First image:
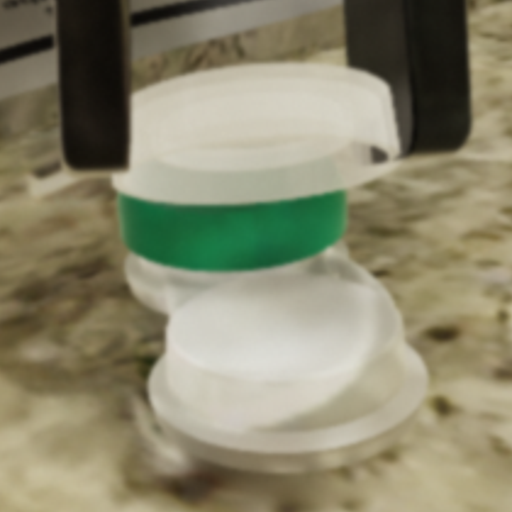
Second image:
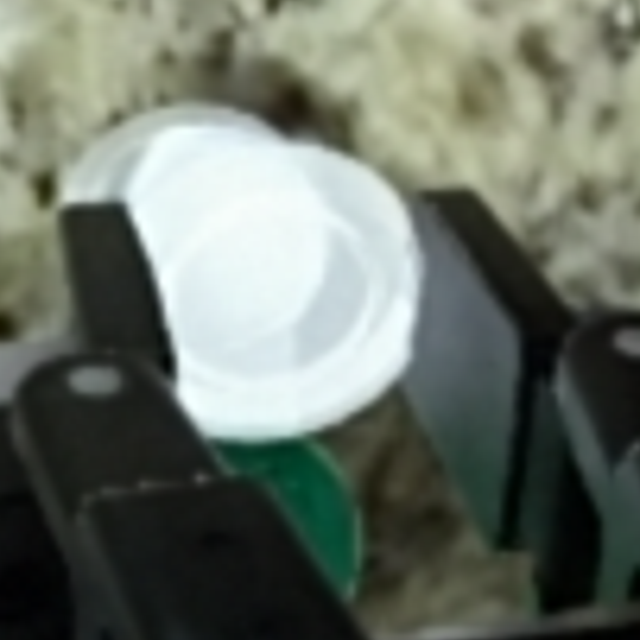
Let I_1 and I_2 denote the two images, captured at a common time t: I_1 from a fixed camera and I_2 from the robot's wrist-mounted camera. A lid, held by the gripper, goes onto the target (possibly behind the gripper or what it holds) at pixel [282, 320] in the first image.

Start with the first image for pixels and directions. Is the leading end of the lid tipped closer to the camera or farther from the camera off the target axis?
closer
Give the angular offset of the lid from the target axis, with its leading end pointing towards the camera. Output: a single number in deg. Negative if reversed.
34
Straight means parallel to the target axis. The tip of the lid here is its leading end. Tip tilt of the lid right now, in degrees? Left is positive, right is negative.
-2°
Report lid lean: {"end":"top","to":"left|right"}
{"end":"top","to":"left"}
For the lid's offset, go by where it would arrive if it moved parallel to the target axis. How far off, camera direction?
3 mm too far from the camera.
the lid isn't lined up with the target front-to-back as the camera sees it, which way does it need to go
forward, toward the camera
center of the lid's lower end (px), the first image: (255, 175)
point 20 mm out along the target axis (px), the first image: (275, 155)
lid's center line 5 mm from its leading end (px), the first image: (251, 132)
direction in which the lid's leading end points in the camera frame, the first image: [0.06, 0.99, -0.16]
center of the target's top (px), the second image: (209, 240)
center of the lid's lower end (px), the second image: (262, 277)
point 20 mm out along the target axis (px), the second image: (254, 241)
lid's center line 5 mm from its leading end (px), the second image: (270, 306)
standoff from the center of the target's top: 17 mm
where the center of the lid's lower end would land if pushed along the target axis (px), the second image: (224, 273)
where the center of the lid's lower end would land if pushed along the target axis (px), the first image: (261, 307)
